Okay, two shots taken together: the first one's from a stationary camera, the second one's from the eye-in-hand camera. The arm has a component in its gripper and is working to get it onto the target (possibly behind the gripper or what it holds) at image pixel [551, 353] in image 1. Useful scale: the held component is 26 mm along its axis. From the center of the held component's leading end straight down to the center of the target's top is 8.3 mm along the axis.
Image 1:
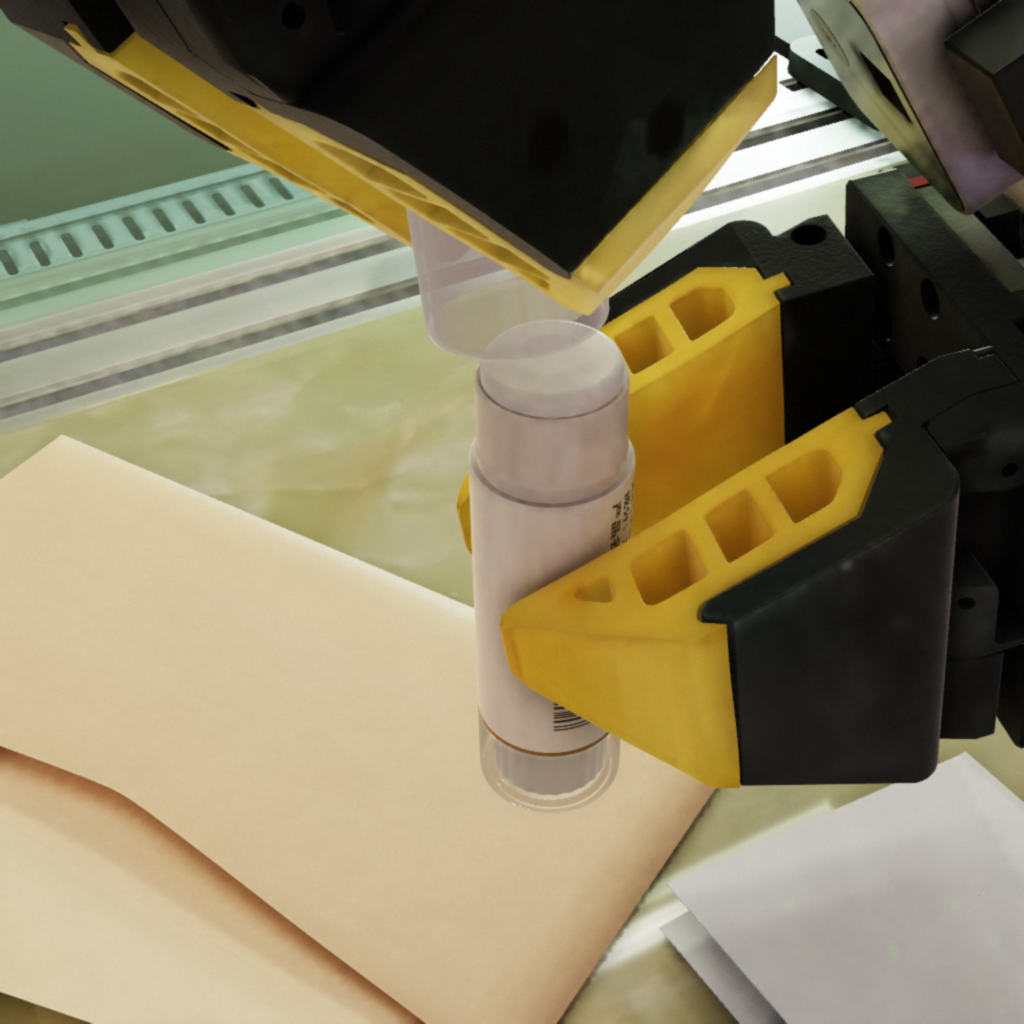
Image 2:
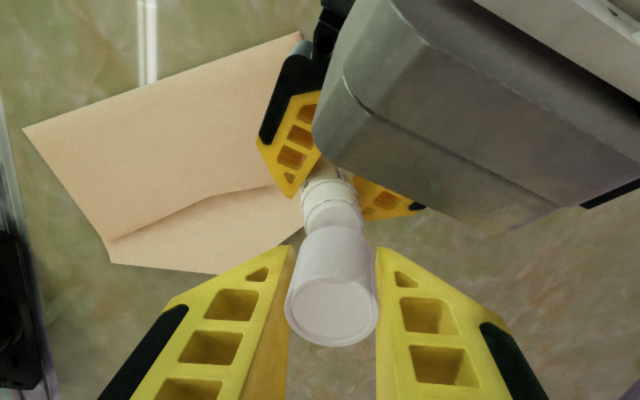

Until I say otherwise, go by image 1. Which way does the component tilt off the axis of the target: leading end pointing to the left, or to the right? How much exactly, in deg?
Right, 5°
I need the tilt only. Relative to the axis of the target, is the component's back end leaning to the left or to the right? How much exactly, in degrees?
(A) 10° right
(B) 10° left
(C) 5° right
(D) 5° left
D
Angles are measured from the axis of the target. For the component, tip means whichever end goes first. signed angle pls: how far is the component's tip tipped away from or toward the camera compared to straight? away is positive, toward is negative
-6°
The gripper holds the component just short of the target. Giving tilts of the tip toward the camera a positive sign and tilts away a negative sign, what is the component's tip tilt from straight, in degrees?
+6°
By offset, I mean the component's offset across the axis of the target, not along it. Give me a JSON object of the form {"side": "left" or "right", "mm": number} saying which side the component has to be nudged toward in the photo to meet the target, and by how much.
{"side": "right", "mm": 4.7}
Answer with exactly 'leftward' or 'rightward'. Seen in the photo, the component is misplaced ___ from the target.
leftward
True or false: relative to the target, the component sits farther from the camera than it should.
False
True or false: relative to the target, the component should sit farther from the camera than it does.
True
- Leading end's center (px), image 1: [517, 318]
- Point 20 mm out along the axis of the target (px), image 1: [549, 230]
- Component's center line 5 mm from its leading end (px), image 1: [513, 285]
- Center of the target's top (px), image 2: [334, 230]
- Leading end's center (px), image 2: [335, 257]
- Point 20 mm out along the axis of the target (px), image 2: [340, 264]
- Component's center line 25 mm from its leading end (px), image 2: [331, 310]
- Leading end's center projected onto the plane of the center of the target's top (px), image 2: [333, 243]
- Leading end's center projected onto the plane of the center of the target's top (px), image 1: [518, 367]
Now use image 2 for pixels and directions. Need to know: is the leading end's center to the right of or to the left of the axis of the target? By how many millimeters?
Left, 1.2 mm
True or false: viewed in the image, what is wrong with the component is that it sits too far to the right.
False
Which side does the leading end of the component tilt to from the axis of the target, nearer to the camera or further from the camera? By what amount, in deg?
Further, 1°
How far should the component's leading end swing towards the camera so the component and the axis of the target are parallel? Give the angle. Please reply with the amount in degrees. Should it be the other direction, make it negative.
1
